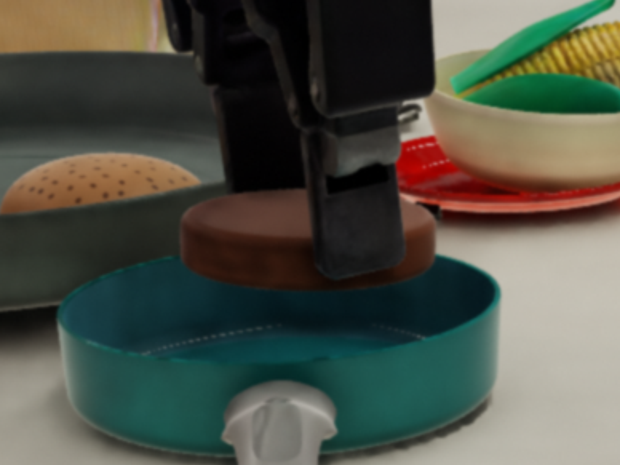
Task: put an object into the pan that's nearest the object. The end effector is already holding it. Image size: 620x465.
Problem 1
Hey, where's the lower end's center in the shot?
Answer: (306, 264)
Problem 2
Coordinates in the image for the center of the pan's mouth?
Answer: (277, 299)
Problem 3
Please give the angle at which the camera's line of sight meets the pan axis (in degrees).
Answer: 75 degrees
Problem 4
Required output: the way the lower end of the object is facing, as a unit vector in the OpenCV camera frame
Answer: [0.01, 0.96, 0.26]
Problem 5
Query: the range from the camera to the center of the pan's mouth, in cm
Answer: 78.1 cm
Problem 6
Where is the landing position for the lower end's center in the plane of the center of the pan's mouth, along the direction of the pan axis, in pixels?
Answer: (308, 296)
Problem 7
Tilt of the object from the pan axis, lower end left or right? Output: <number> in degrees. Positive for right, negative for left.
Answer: -3
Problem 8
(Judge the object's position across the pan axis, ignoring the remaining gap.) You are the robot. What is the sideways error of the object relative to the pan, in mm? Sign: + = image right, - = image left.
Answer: +7.9 mm
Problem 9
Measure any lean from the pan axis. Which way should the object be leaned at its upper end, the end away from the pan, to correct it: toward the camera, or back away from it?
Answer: Toward the camera
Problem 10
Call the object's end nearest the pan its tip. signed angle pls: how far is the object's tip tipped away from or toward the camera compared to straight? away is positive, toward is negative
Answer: -2°
